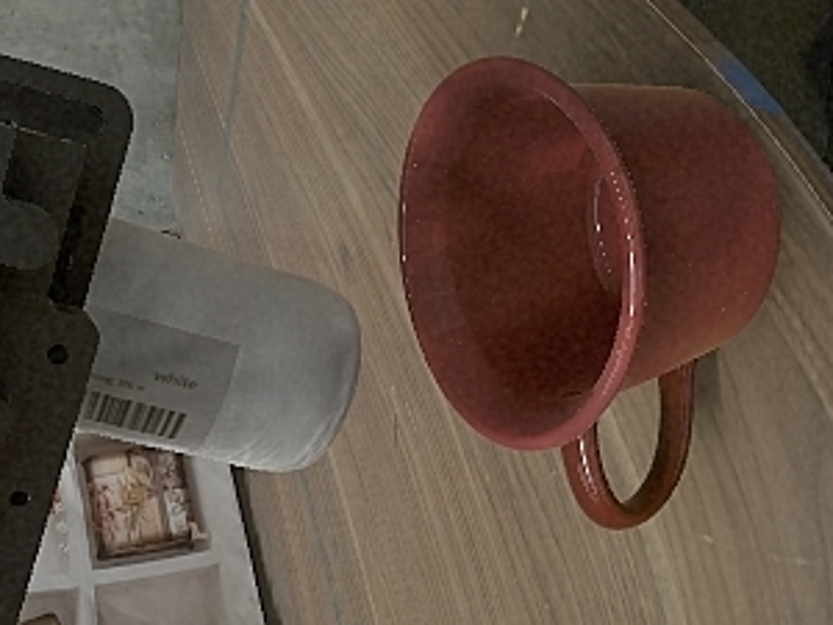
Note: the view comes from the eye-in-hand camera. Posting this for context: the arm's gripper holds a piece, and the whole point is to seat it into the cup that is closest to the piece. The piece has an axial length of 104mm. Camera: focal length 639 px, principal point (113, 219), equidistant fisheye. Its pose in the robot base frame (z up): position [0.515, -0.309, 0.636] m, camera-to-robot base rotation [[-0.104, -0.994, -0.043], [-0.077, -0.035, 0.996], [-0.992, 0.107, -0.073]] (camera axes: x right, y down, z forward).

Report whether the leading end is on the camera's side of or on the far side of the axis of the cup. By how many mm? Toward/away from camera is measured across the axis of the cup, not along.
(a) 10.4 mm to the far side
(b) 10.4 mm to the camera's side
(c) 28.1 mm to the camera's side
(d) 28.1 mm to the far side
d
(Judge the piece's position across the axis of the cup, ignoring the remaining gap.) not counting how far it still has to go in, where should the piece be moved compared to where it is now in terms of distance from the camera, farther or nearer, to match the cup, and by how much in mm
nearer, 28.1 mm
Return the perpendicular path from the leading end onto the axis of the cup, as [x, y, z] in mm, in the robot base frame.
[29.7, -20.7, 0.0]
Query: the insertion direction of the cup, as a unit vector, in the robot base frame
[0.00, 0.00, -1.00]
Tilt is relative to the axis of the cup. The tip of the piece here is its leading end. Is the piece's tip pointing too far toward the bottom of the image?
Yes
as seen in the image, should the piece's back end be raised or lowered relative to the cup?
it should be lowered.
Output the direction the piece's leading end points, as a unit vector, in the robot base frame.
[-0.38, -0.08, -0.92]
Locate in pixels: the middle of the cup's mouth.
(489, 258)
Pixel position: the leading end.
(327, 384)
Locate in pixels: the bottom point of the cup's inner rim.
(515, 438)
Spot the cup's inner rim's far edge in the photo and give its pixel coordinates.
(406, 285)
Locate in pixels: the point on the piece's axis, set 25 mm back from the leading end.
(236, 361)
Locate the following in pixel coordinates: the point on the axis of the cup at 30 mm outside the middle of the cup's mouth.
(383, 276)
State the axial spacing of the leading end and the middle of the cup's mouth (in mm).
36.2
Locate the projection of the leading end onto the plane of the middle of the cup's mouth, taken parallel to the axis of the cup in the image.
(445, 359)
